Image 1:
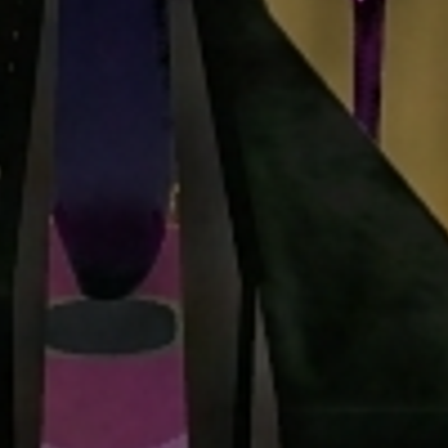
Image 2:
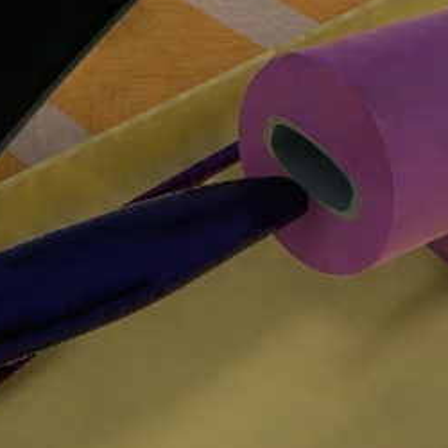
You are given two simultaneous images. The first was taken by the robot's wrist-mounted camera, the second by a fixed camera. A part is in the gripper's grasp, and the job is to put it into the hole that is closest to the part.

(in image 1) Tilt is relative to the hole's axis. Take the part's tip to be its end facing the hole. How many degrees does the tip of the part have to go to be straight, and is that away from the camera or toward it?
2°, away from the camera
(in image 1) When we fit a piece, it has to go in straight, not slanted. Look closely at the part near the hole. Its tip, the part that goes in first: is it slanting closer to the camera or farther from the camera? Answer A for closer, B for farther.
A
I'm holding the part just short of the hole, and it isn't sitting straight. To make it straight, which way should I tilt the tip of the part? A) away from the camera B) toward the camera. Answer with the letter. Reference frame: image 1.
A
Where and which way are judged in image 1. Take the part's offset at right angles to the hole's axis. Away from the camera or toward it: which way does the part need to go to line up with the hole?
toward
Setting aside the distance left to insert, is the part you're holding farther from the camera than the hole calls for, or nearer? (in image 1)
Farther
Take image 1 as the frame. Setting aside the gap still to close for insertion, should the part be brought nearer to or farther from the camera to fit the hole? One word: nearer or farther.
nearer
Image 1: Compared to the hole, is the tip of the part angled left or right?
Left.
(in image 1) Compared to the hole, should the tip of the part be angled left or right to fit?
Right.
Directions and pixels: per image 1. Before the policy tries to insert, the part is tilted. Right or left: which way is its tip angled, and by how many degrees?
Left, 2 degrees
